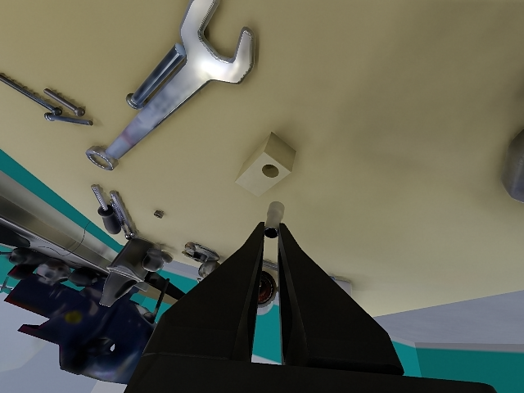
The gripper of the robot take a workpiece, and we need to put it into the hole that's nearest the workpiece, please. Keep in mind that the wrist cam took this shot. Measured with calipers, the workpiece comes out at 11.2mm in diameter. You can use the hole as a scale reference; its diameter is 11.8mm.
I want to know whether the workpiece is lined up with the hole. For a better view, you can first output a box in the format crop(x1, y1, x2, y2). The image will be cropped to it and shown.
crop(220, 130, 350, 260)
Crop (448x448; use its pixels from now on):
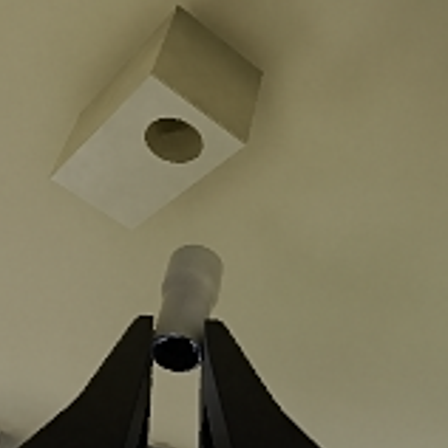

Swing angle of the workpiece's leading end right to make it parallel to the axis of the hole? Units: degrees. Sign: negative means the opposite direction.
0

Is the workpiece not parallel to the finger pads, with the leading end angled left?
No

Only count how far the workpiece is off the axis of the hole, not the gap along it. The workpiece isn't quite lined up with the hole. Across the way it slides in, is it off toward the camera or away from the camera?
away

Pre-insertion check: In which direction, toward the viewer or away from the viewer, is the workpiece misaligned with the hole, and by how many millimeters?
Away from the viewer, 18 mm

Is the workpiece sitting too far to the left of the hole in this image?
No

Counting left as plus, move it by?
11 mm

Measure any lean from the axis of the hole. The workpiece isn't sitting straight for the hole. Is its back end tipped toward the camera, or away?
Toward

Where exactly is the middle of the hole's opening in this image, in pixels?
[173, 141]

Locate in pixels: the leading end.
[196, 265]

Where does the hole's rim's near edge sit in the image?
[178, 119]

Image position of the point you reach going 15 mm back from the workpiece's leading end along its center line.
[184, 315]

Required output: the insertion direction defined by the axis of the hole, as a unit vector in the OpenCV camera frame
[0.25, -0.75, 0.61]

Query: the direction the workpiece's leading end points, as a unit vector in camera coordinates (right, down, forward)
[0.20, -0.57, 0.80]

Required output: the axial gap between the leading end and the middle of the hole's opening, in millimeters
15 mm

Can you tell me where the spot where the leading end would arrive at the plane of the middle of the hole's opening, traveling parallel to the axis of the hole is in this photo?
[209, 213]

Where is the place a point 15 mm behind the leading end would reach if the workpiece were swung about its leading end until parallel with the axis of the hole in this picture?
[180, 328]
